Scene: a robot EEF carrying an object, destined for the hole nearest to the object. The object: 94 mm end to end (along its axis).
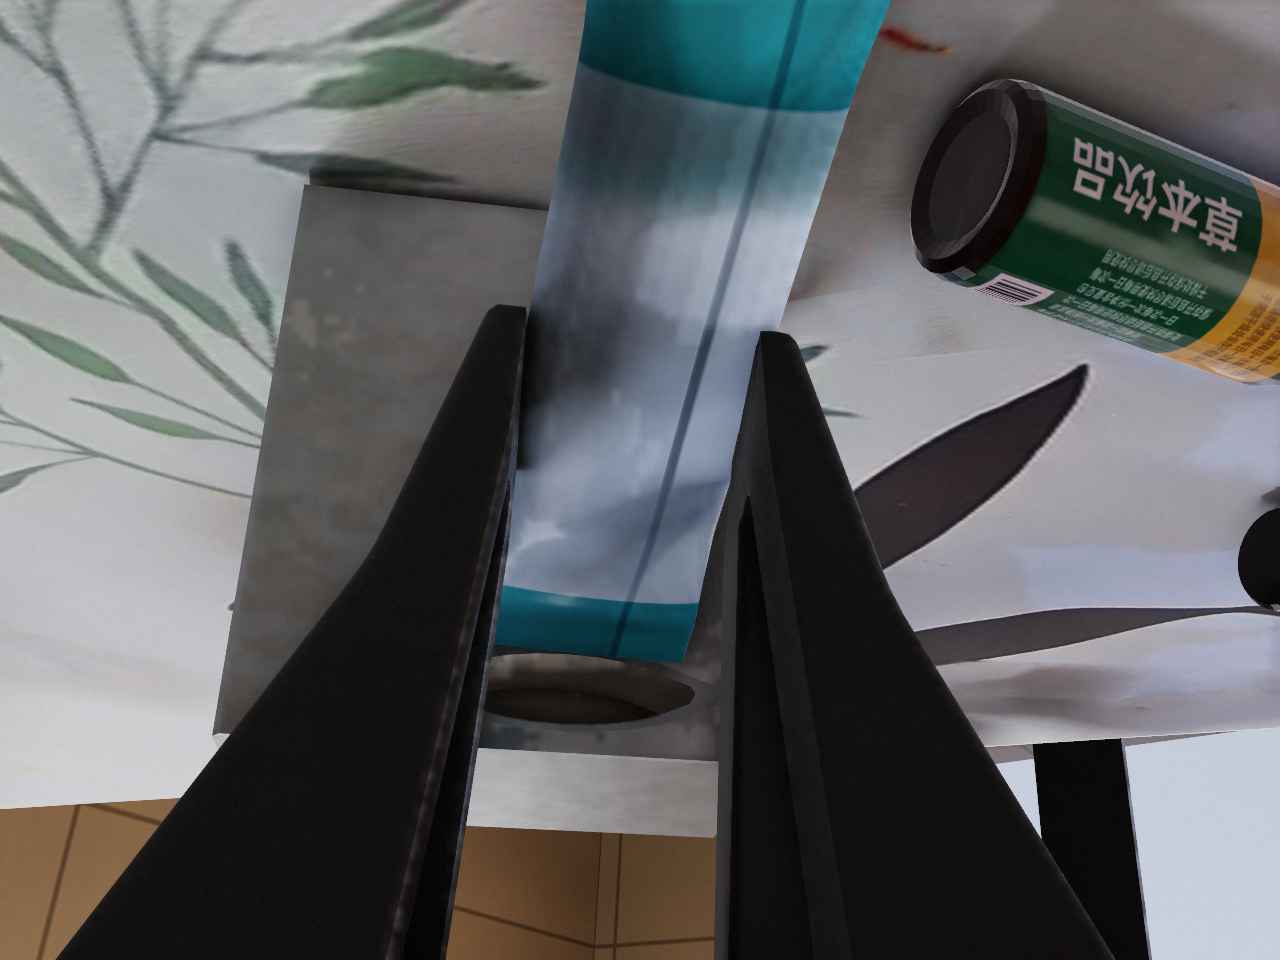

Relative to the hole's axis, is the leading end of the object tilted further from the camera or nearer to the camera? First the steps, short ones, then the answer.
If it were straight, the object would be seen about 22° from end-on
It's seen about 43° from end-on
Its back end leans 43 - 22 = 21° further from the camera, so its leading end points nearer to the camera
So: Nearer
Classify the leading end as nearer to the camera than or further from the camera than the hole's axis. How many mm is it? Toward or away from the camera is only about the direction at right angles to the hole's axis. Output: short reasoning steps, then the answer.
Leading end at (573, 650), hole at (564, 688)
Gap along the axis ≈ 1.9 mm
Pushed straight in, it lands at (571, 656)
Its miss has a component of 33.2 px further from the camera
Scale that way ≈ 8.14 px/mm
Offset = 33.2 / 8.14 = 4.1 mm
So: 4.1 mm further
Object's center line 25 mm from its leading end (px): (614, 490)
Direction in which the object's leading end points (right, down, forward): [-0.20, 0.74, 0.64]
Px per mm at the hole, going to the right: 8.7
